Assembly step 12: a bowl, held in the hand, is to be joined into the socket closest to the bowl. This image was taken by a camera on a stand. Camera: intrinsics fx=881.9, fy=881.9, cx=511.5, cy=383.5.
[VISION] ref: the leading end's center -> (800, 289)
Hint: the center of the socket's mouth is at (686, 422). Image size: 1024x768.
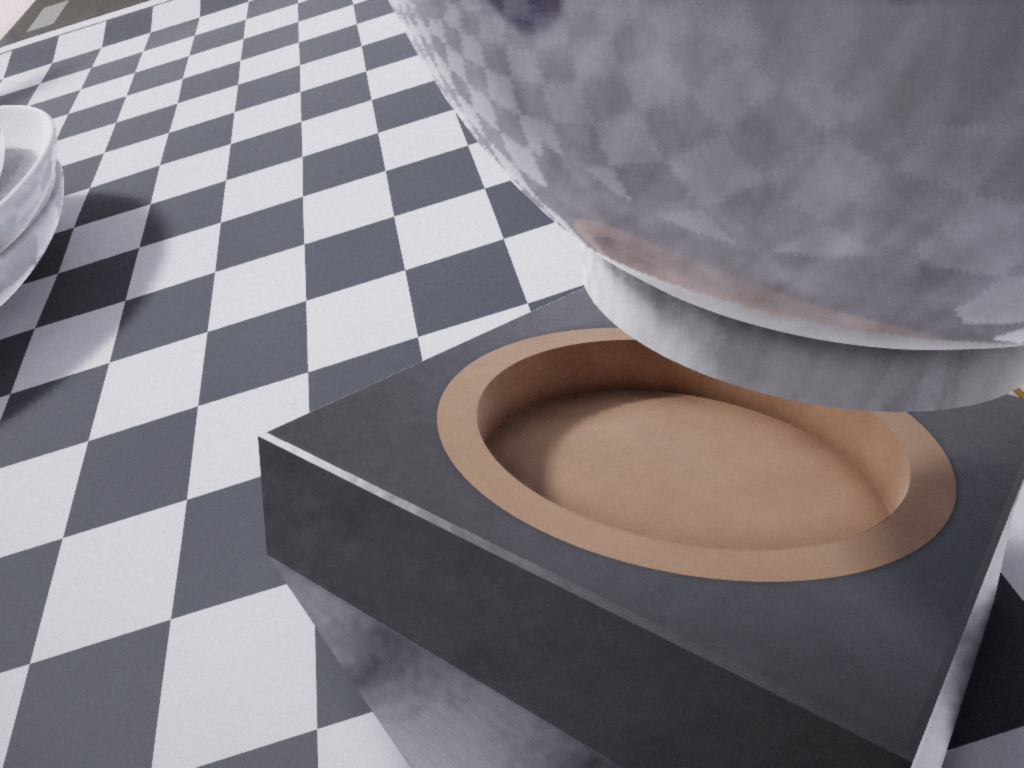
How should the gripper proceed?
Tilt the bowl's back end 6.7 degrees farther from the camera, pivoting on its leading end. Move the bowl 11.5 mm left and 24.5 mm farther from the camera. Then push it straight in.
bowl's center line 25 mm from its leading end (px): (858, 68)
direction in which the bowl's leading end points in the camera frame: [-0.06, 0.84, 0.54]
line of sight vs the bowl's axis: 65.9 degrees
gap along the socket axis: 32.4 mm
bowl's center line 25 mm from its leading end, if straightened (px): (848, 63)
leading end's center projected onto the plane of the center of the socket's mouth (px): (751, 520)
